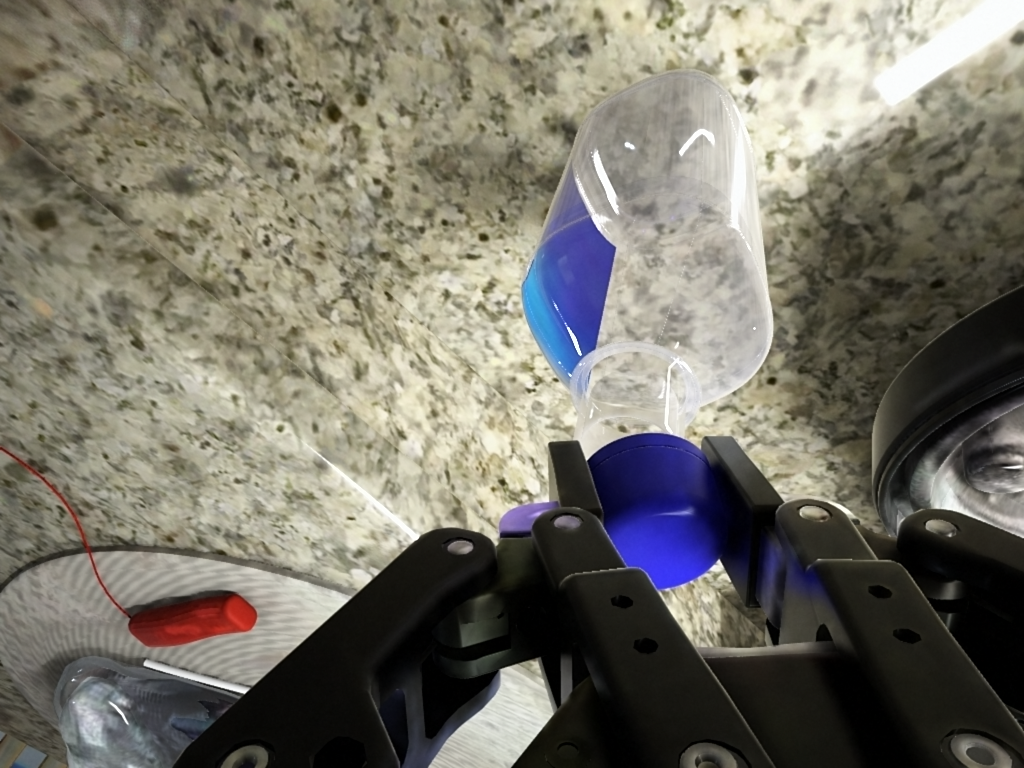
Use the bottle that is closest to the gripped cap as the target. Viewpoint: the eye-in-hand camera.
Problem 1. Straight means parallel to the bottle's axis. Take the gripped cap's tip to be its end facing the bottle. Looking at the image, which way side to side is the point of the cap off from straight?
Left
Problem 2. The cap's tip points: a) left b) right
a
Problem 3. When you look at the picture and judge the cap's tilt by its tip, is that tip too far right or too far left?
The tip is too far left.
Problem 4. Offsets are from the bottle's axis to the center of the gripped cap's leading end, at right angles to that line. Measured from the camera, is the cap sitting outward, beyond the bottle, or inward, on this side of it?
Outward
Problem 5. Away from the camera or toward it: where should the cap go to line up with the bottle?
Toward it
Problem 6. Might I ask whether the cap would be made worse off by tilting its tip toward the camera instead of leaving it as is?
No
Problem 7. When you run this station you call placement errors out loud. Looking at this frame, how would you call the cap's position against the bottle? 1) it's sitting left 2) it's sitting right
2
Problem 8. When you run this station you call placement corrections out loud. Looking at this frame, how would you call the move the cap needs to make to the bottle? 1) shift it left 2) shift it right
1
